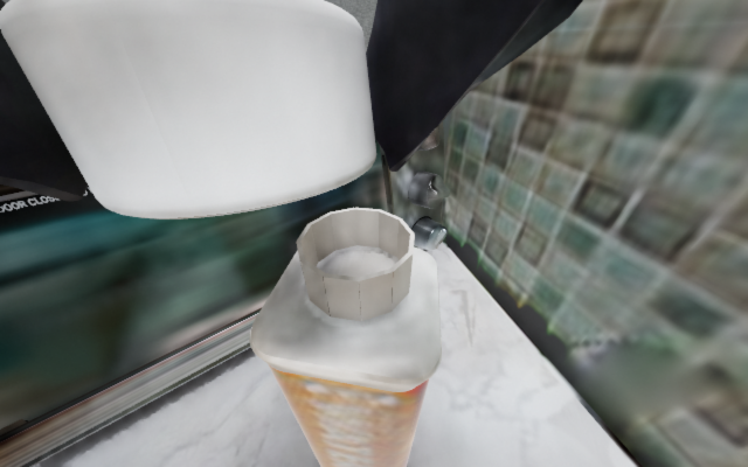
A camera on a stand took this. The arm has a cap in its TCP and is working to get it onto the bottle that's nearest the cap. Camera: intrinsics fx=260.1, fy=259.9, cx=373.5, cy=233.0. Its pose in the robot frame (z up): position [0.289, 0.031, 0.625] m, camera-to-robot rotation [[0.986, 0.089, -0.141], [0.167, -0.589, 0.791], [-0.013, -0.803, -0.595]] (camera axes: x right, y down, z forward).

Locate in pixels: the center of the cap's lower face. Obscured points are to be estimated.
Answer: [260, 172]
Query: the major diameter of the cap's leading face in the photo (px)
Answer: 275 px
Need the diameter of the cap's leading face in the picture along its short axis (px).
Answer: 60 px
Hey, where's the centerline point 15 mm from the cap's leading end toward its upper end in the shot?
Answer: [233, 75]
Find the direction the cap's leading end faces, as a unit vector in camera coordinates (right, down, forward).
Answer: [0.07, 0.88, 0.47]
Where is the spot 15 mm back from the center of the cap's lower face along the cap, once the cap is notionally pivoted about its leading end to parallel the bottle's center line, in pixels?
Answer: [232, 75]
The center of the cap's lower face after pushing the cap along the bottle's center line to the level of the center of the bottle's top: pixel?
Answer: [294, 288]
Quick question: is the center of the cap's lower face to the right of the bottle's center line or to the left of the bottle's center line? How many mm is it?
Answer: Left, 19.0 mm
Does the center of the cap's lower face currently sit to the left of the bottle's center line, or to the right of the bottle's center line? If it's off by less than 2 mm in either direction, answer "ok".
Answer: Left
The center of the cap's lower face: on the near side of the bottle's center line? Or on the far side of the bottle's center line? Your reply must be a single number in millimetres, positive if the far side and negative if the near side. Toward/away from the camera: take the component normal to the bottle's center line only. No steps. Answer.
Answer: -16.5
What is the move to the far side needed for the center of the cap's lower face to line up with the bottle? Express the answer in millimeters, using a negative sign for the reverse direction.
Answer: 16.5
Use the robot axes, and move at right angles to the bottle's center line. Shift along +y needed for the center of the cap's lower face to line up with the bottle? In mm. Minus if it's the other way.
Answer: 22.7
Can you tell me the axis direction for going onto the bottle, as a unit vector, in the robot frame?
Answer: [0.00, 0.00, -1.00]
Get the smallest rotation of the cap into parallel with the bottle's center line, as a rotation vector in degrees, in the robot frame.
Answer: [8, 5, 0]
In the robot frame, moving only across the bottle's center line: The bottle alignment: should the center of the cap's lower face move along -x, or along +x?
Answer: +x
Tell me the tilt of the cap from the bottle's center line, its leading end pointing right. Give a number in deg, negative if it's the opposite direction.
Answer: 1
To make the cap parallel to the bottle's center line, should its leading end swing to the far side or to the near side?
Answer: Far side
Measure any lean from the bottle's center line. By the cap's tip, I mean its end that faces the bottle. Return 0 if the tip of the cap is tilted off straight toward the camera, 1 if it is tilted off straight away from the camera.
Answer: 0
